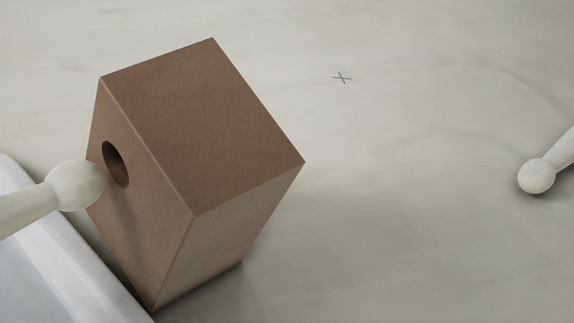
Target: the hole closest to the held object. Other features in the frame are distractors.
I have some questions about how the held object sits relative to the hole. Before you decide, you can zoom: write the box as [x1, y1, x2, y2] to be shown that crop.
[0, 80, 170, 250]
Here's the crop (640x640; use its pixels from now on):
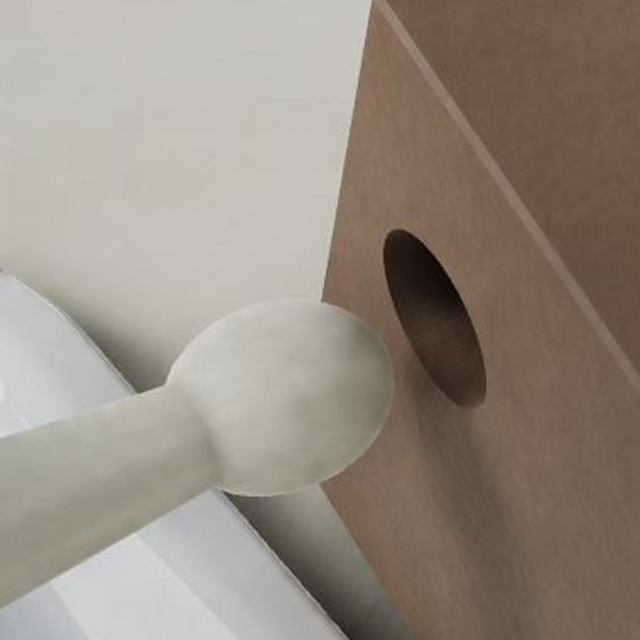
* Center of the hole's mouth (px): (434, 320)
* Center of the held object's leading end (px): (383, 351)
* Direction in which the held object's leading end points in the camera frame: [0.76, -0.38, 0.53]
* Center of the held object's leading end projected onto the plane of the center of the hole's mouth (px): (416, 336)
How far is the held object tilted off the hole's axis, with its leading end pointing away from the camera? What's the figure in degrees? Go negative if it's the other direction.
0
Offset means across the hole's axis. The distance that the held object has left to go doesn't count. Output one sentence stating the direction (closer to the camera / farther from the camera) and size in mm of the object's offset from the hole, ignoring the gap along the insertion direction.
The object is 5 mm farther from the camera.
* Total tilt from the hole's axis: 1°
